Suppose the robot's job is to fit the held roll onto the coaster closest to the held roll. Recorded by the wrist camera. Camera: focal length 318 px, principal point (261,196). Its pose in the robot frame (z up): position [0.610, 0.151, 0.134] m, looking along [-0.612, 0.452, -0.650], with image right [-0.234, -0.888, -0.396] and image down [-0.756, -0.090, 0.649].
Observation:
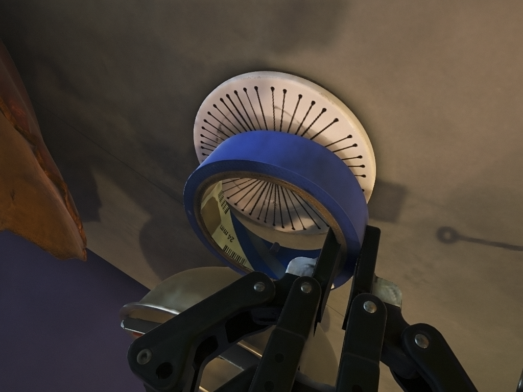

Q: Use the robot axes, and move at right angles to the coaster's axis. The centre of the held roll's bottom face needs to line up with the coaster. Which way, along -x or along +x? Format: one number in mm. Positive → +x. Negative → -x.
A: 16.8
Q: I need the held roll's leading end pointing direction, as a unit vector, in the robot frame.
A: [-0.02, 0.02, -1.00]
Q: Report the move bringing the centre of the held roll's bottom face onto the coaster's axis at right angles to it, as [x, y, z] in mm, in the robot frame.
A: [16.8, 4.0, 0.0]
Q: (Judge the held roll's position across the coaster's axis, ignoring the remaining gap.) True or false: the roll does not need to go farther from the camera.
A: True
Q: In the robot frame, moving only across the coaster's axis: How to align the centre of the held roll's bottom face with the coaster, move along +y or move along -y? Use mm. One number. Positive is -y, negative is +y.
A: -4.0
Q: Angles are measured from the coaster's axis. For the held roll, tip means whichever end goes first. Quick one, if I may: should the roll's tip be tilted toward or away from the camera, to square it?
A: Toward
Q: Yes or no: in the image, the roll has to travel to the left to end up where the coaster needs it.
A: Yes
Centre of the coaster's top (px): (274,169)
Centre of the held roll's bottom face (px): (281,204)
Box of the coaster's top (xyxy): [193, 77, 373, 235]
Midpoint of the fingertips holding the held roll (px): (353,234)
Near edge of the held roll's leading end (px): (319,143)
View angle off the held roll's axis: 47 deg
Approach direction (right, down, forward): [0.40, -0.65, 0.65]
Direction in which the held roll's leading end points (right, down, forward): [0.38, -0.63, 0.67]
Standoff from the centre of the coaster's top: 9.8 mm
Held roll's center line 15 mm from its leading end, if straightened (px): (271,223)
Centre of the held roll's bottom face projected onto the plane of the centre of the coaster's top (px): (287,193)
